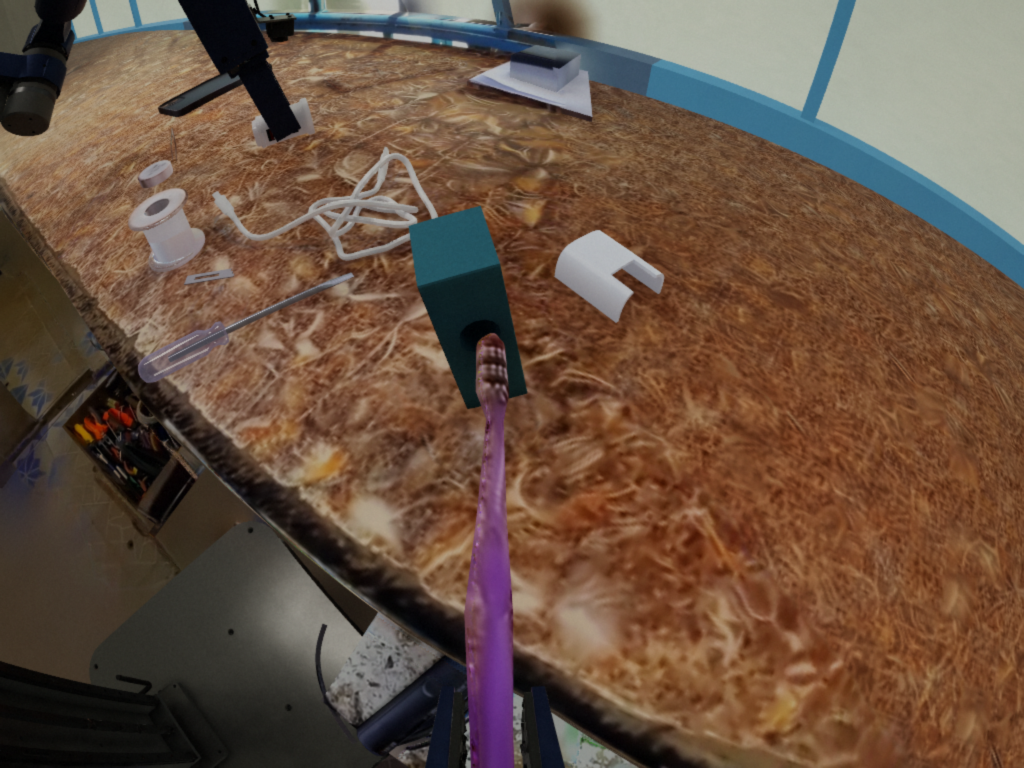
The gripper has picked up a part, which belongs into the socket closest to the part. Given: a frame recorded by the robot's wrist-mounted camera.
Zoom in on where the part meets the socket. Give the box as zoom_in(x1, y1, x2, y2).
zoom_in(450, 270, 630, 450)
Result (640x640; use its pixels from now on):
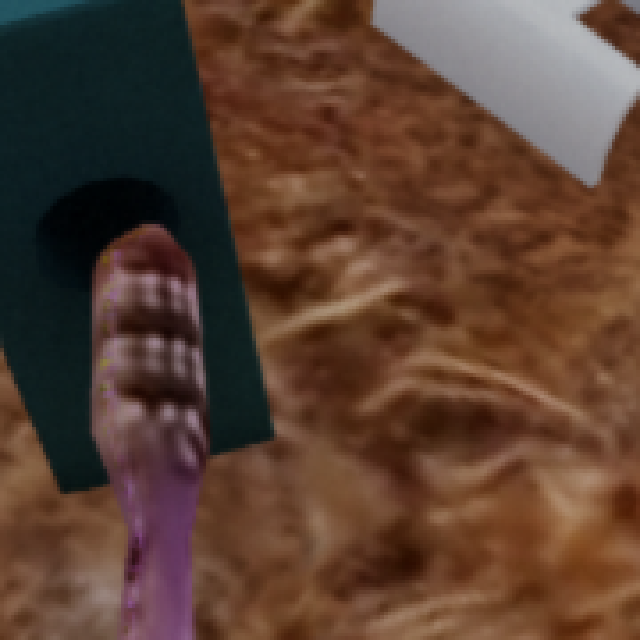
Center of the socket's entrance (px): [103, 235]
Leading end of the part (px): [145, 244]
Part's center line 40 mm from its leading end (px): [144, 546]
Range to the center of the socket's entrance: 21.0 cm
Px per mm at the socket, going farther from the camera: 5.5
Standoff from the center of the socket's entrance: 4.3 mm
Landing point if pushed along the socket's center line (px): [138, 217]
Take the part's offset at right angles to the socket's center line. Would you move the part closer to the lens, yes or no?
No
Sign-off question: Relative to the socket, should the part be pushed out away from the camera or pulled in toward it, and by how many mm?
Out away from the camera, 1.6 mm
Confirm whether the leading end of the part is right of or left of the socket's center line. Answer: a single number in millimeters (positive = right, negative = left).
4.5
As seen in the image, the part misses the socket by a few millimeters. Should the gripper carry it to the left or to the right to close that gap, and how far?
To the left, 4.5 mm
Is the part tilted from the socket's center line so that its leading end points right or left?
Right
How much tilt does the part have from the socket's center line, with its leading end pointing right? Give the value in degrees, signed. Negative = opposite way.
12
